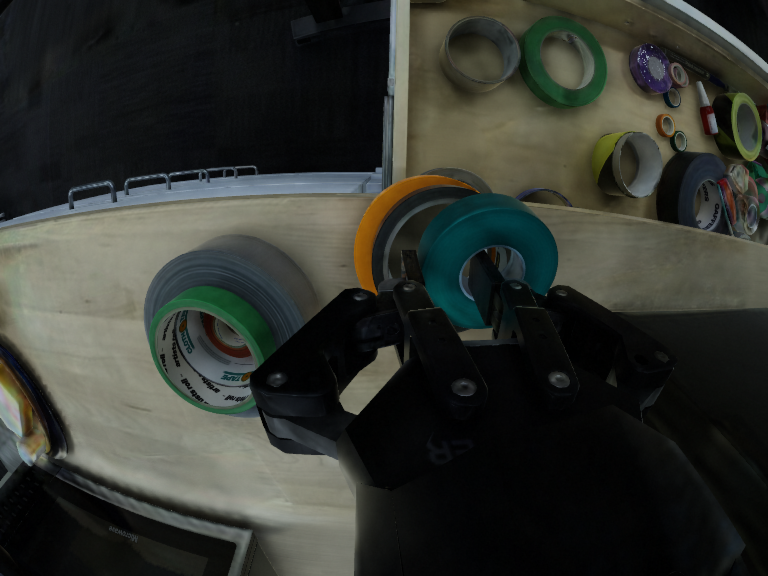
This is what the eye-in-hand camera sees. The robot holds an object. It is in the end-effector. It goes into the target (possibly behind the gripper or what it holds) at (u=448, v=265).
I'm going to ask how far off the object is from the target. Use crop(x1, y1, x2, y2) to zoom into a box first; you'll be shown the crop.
crop(290, 120, 550, 380)
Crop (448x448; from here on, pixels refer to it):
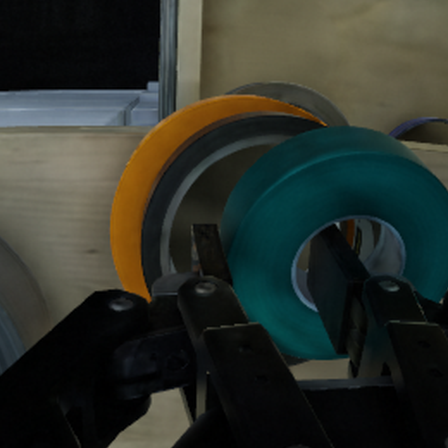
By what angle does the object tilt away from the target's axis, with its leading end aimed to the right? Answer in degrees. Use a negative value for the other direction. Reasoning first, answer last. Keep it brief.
Leading end at (332, 233)
10 mm back along its center line: (341, 250)
If it were straight, that would be at (341, 242)
The difference has a component of 0.6 px to the right
At about 3.13 px/mm, that's 0.6 / 3.13 = 0.2 mm
Its tail end leans asin(0.2 / 10) = 1° that way, so its leading end points to the left
Answer: -1
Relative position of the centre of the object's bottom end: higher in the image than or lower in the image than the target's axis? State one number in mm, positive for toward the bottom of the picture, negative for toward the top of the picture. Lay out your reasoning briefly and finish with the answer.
Leading end at (332, 233), target at (273, 250)
Gap along the axis ≈ 21.9 mm
Pushed straight in, it lands at (315, 216)
Its miss has a component of 34.1 px toward the top of the picture
Scale that way ≈ 2.75 px/mm
Offset = 34.1 / 2.75 = 12.4 mm
Answer: -12.4
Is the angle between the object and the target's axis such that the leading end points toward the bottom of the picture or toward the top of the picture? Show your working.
Leading end at (332, 233)
10 mm back along its center line: (341, 250)
If it were straight, that would be at (341, 242)
The difference has a component of 8.4 px toward the bottom of the picture
At about 3.2 px/mm, that's 8.4 / 3.2 = 2.6 mm
Its tail end leans asin(2.6 / 10) = 15° that way, so its leading end points toward the top of the picture
Answer: Up
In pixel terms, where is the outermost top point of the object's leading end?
(350, 124)
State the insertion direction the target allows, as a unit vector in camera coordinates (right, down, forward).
[0.00, -0.35, 0.94]
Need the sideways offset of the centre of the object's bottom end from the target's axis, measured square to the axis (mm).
19.1 mm
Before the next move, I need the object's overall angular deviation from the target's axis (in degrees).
15 degrees
